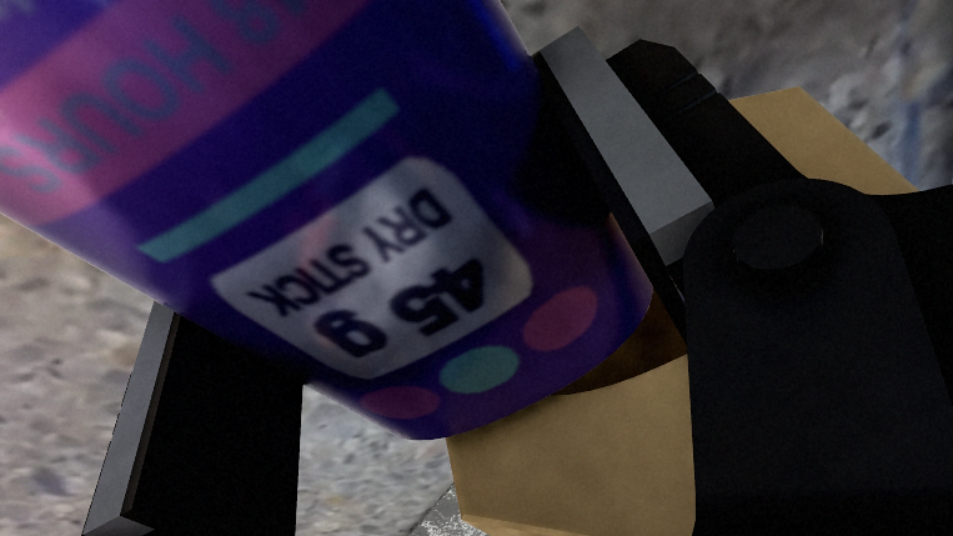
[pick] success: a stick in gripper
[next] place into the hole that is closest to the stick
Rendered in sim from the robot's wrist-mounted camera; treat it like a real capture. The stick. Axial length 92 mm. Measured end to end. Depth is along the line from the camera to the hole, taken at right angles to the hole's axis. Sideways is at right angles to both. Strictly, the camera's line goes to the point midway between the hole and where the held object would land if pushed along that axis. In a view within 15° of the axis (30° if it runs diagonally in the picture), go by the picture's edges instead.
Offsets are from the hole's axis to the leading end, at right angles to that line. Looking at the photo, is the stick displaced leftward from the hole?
Yes
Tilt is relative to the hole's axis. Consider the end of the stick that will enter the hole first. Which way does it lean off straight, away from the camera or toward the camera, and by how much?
Away from the camera, 3°
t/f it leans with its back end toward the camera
true
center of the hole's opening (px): x=641, y=285
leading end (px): x=502, y=335
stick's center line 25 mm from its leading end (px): x=422, y=258
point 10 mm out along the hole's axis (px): x=621, y=250
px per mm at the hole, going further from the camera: 5.1
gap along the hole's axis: 0.36 cm
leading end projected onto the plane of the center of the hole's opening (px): x=511, y=345
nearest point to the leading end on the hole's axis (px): x=634, y=273
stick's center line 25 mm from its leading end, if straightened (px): x=421, y=251
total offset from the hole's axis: 2.38 cm
